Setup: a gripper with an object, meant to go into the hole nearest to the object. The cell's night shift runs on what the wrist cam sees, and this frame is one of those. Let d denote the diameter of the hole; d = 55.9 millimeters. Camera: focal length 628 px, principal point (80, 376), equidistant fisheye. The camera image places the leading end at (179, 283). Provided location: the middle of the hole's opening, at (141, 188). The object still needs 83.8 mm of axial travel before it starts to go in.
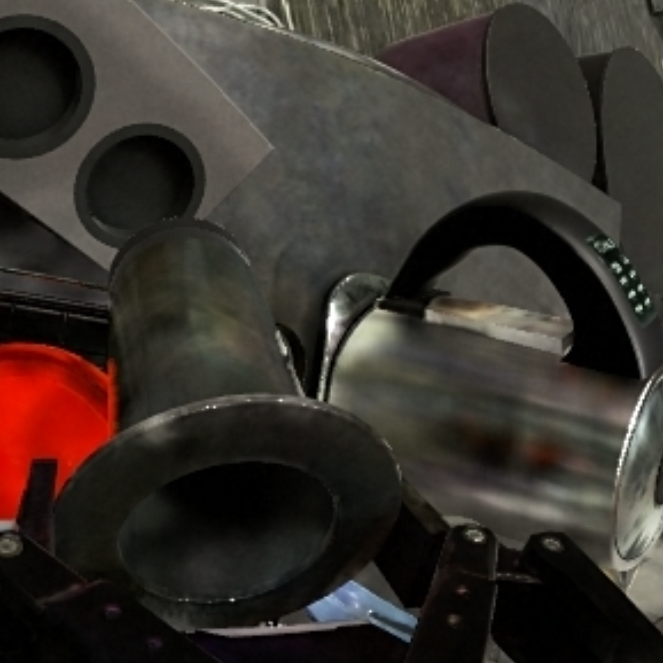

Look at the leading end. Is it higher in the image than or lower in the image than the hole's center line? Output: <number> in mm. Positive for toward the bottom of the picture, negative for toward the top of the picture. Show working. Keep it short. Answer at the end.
Leading end at (179, 283), hole at (141, 188)
Gap along the axis ≈ 83.8 mm
Pushed straight in, it lands at (123, 202)
Its miss has a component of 13.0 px toward the bottom of the picture
Scale that way ≈ 1.89 px/mm
Offset = 13.0 / 1.89 = 6.9 mm
Answer: +6.9
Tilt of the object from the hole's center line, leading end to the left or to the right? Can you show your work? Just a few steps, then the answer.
Leading end at (179, 283)
50 mm back along its center line: (196, 358)
If it were straight, that would be at (230, 358)
The difference has a component of 32.9 px to the left
At about 2.94 px/mm, that's 32.9 / 2.94 = 11.2 mm
Its back end leans asin(11.2 / 50) = 13° that way, so its leading end points to the right
Answer: right
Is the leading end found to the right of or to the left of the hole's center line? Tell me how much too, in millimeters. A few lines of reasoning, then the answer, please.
Leading end at (179, 283), hole at (141, 188)
Gap along the axis ≈ 83.8 mm
Pushed straight in, it lands at (123, 202)
Its miss has a component of 17.9 px to the left
Scale that way ≈ 1.97 px/mm
Offset = 17.9 / 1.97 = 9.1 mm
Answer: left, 9.1 mm
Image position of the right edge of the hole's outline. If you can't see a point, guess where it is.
(194, 186)
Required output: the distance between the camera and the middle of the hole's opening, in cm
31.2 cm
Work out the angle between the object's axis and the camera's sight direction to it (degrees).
29°
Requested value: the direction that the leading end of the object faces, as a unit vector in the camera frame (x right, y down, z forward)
[0.03, -0.59, 0.80]
